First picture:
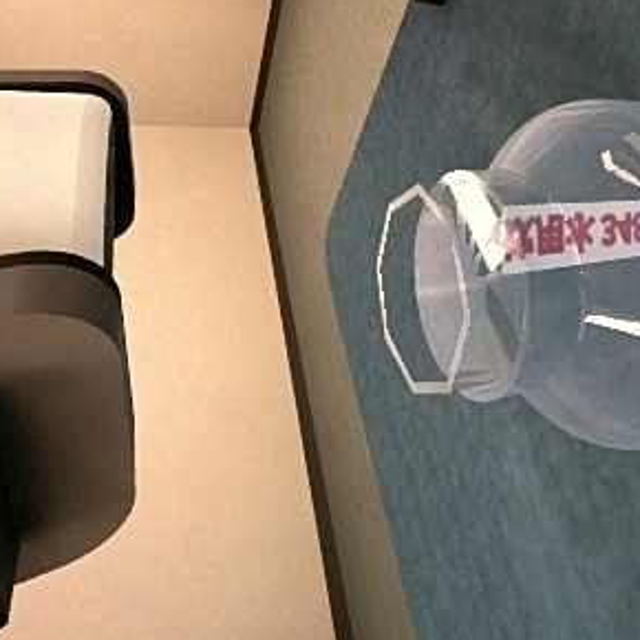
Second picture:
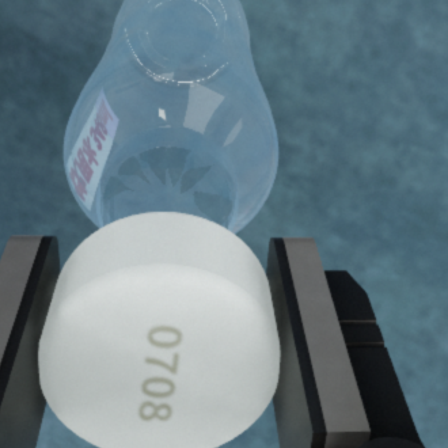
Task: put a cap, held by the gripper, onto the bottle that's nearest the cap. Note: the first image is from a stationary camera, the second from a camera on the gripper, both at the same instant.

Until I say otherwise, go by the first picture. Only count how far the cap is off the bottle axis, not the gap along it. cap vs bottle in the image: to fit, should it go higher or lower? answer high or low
low

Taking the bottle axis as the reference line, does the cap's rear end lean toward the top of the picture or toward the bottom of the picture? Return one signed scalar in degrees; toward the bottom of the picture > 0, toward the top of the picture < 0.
1

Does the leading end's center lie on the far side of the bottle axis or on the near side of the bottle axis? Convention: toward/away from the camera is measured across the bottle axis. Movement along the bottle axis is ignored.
near side

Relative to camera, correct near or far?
Far
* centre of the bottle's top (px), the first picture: (415, 288)
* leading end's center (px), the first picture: (109, 270)
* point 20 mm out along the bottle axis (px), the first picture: (272, 308)
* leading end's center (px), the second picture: (163, 299)
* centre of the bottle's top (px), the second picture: (166, 224)
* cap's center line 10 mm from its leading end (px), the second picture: (161, 342)
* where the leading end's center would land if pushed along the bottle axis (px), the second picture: (172, 190)
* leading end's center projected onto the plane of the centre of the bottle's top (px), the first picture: (431, 240)

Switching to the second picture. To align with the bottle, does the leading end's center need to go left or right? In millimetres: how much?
left, 0.7 mm

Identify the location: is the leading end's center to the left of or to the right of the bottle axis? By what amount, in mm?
right, 0.7 mm
